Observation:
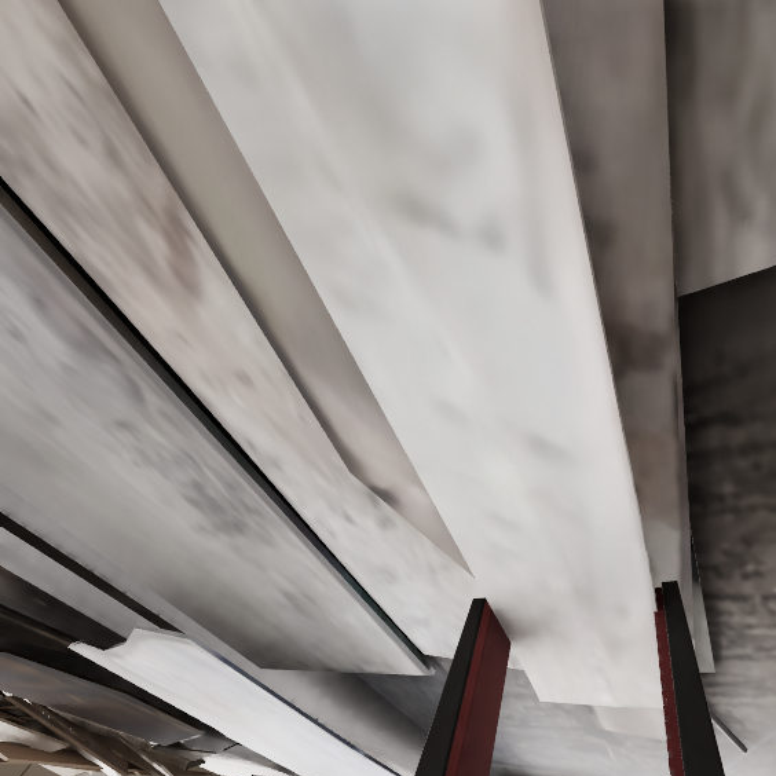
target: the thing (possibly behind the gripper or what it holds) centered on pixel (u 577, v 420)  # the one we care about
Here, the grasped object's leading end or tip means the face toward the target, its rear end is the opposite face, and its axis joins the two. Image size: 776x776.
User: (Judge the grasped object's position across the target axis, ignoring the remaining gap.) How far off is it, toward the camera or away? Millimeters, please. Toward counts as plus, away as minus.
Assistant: -9.2 mm
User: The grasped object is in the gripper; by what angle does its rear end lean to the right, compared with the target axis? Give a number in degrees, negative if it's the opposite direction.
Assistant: -1
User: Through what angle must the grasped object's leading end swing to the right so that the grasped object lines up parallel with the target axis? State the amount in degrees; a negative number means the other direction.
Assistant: -1
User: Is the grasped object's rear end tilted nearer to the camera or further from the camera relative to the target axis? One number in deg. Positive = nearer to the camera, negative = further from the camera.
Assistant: 1
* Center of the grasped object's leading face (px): (529, 496)
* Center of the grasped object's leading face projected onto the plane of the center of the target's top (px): (544, 440)
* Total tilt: 2°
